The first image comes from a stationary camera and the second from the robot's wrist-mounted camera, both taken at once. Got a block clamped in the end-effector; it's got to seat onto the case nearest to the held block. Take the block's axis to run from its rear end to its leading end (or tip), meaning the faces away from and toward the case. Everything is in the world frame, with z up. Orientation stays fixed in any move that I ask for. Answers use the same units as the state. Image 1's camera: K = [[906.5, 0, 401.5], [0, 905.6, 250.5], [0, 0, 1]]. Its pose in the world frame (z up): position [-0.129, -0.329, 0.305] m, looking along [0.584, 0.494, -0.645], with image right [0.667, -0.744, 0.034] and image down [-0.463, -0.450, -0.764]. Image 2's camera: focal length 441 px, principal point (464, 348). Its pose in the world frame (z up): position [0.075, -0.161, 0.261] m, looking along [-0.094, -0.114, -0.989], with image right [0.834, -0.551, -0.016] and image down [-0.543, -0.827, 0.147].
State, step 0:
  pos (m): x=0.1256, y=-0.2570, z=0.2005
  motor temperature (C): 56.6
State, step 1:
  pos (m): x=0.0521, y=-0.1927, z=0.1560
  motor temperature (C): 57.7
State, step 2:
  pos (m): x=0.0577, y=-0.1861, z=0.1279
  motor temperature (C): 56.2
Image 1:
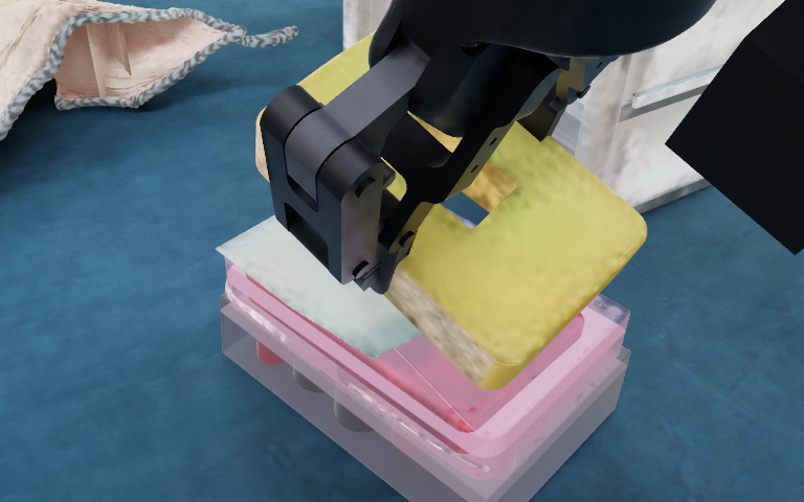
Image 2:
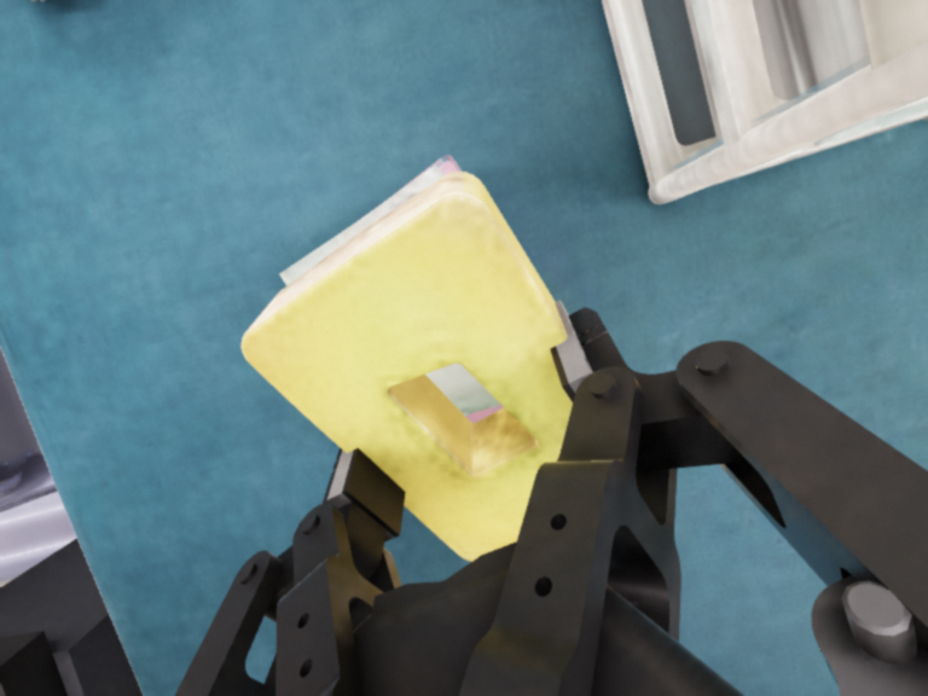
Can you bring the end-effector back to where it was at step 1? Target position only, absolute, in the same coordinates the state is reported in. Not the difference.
x=0.0521, y=-0.1927, z=0.1560

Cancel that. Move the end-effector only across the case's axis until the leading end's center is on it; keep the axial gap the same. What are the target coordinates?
x=0.0536, y=-0.1816, z=0.1279

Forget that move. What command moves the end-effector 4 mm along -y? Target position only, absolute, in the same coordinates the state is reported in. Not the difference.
x=0.0577, y=-0.1901, z=0.1279

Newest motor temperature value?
56.2 C
